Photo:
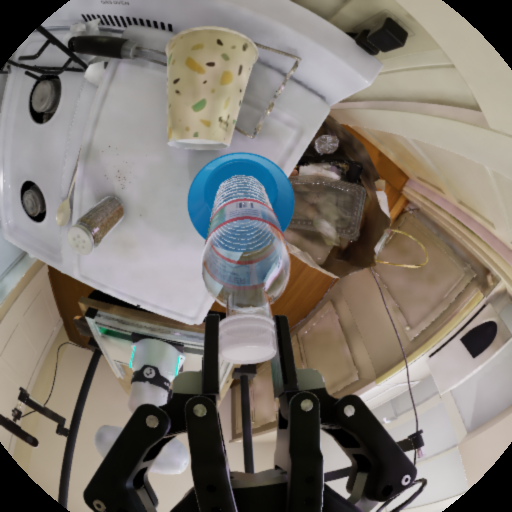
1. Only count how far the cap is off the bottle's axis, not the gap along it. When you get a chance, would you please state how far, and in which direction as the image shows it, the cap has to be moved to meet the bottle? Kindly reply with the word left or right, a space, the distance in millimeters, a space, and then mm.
right 1.9 mm

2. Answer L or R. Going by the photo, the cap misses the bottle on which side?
L

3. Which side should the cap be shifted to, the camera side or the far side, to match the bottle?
The far side, 5.3 mm.

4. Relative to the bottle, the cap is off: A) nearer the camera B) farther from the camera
A

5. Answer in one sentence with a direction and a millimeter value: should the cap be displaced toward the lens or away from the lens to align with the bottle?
It should be displaced 5.3 mm away from the lens.

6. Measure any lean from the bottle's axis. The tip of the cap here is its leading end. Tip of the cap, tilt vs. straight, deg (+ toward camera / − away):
9°

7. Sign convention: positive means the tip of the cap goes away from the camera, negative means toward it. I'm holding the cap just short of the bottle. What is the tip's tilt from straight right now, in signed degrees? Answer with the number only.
-9

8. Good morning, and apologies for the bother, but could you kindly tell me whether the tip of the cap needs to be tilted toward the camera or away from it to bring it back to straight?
Away
